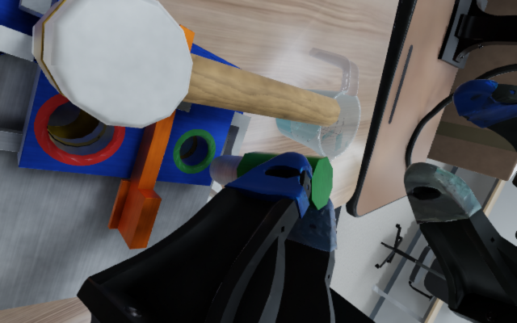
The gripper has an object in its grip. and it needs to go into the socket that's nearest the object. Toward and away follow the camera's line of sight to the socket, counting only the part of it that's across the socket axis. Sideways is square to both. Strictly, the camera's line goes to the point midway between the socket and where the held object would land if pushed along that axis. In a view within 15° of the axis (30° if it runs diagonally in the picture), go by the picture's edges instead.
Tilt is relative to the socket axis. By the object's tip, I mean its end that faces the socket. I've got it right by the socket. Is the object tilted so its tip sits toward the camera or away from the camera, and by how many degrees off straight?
Tip toward the camera, 3.1°

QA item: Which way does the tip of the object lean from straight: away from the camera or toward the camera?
The tip leans 3.1° toward the camera.

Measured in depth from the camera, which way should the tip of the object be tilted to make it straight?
Away from the camera

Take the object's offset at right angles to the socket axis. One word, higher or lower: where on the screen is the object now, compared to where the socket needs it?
lower

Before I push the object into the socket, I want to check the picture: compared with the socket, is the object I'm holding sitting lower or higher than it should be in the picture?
lower

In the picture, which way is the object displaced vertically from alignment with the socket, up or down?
Down

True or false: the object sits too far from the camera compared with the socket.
True

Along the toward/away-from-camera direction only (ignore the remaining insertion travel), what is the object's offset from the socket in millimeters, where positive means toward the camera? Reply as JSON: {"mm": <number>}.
{"mm": -11}

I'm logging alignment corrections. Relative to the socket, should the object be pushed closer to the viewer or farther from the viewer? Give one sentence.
It should be pushed closer to the viewer.

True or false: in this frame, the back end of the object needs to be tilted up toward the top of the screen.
False
